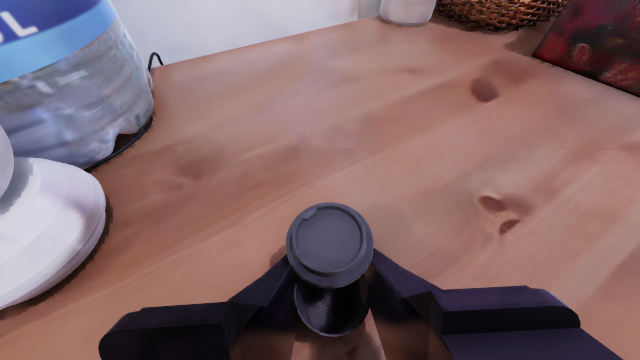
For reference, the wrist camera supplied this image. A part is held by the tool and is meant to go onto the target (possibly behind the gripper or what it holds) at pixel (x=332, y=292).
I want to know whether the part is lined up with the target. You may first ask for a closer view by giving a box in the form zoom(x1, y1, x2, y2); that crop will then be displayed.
zoom(210, 100, 470, 360)
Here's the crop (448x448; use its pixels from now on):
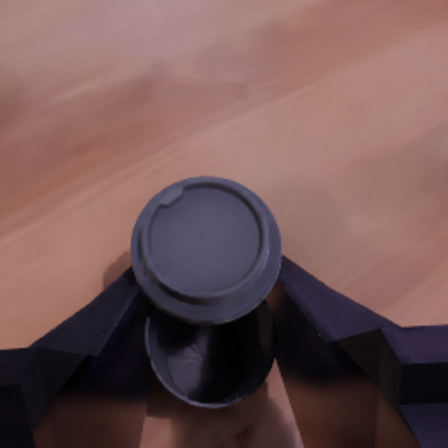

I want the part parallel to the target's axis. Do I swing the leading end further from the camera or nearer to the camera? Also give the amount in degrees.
nearer, 2°

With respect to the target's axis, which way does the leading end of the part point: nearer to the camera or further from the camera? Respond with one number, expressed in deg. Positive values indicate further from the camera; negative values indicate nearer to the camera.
2

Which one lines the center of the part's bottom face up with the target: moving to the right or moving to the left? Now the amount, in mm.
right, 3.4 mm

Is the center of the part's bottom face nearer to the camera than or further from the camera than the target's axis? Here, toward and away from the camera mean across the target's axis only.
further

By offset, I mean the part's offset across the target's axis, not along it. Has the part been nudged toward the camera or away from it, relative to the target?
Away from it
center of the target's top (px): (210, 330)
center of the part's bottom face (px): (205, 246)
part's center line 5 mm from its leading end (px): (204, 238)
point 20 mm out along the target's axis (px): (215, 305)
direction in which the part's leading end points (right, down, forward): [0.06, 0.58, 0.82]

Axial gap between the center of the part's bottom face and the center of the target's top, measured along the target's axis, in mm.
Hard to tell from nearly end-on: about 1 to 13 mm. A look from the side would settle it.
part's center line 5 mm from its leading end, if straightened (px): (206, 237)
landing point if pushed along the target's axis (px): (204, 256)
